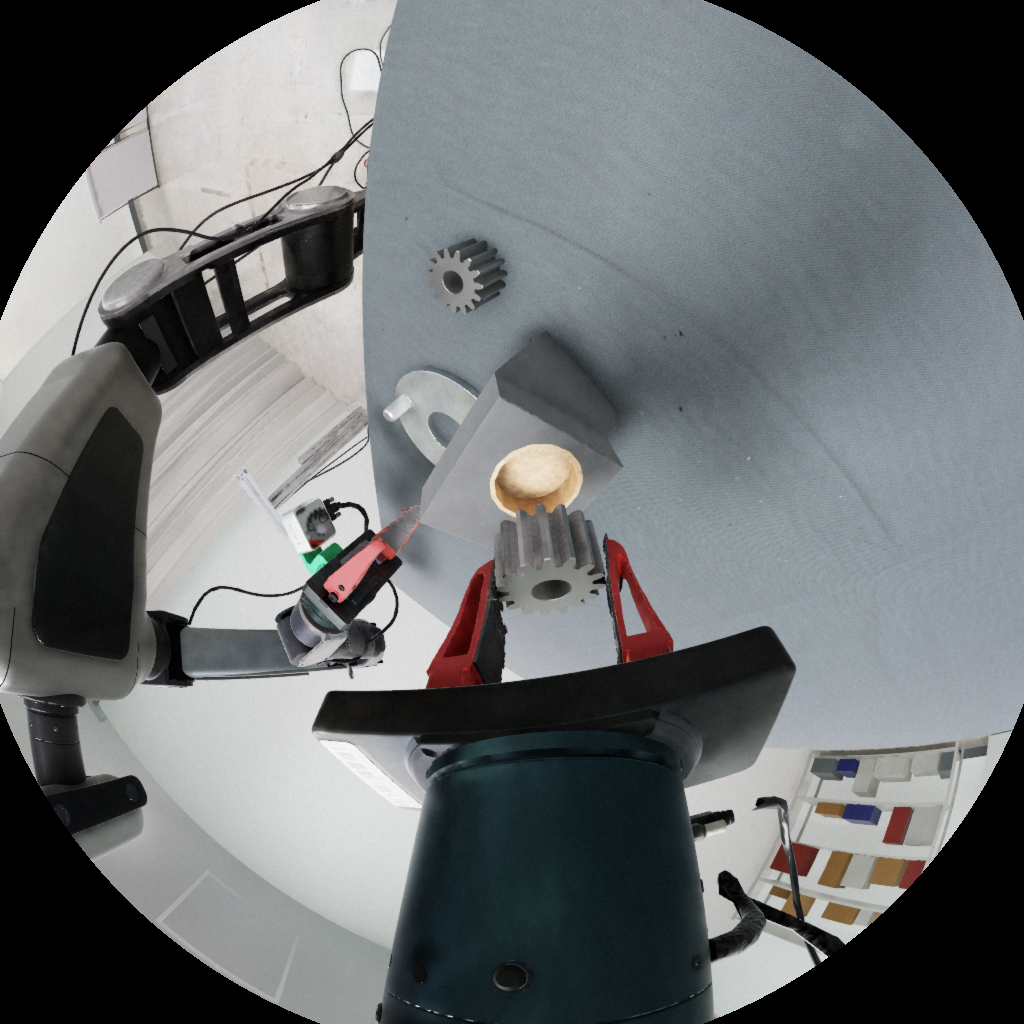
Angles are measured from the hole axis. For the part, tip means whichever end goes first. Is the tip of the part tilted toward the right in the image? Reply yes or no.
yes
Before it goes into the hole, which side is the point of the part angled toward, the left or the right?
It's angled toward the right.
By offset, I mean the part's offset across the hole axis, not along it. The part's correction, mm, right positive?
3.0 mm
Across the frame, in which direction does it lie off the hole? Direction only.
left
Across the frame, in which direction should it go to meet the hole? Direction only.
right
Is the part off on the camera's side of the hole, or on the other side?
the camera's side
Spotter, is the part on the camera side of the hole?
Yes
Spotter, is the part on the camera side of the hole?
Yes
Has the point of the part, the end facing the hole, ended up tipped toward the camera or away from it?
Toward the camera
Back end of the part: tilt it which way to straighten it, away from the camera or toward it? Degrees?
Toward the camera, 5°
